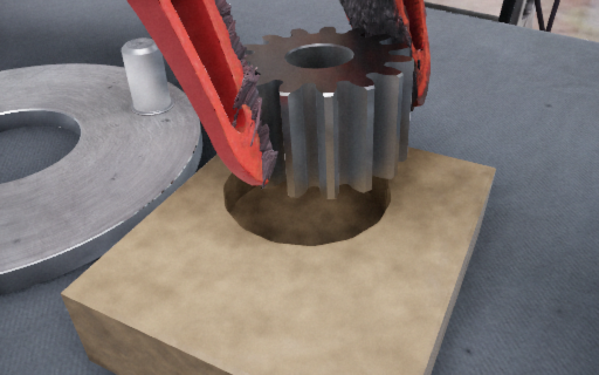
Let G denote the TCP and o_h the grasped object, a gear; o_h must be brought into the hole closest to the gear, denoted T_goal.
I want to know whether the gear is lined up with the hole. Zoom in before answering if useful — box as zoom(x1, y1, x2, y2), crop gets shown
zoom(160, 25, 510, 375)
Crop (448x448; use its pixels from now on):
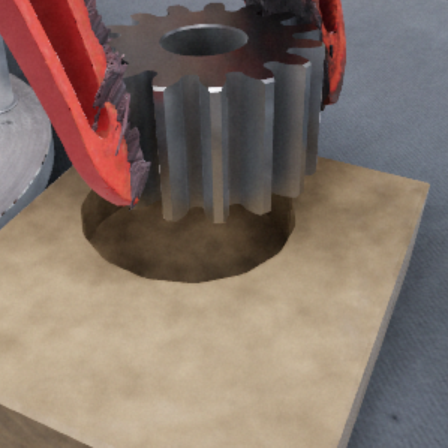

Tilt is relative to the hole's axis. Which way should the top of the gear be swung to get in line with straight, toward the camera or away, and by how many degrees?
Toward the camera, 3°

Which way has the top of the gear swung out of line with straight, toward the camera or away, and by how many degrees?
Away from the camera, 3°

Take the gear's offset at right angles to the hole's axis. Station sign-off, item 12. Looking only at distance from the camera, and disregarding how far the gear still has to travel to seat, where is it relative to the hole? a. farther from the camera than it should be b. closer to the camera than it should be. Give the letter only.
a

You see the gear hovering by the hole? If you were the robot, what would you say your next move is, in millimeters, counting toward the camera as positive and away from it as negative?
+2.3 mm

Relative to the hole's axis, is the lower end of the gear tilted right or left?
Right
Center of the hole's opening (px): (187, 208)
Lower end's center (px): (207, 162)
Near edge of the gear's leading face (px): (208, 225)
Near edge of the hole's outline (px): (185, 283)
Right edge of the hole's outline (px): (295, 209)
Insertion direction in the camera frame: [0.01, 0.79, 0.61]
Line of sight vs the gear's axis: 59°
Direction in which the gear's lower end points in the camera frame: [0.06, 0.82, 0.56]
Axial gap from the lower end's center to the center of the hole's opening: 9.8 mm
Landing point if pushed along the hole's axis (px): (207, 201)
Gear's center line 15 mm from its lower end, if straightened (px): (208, 94)
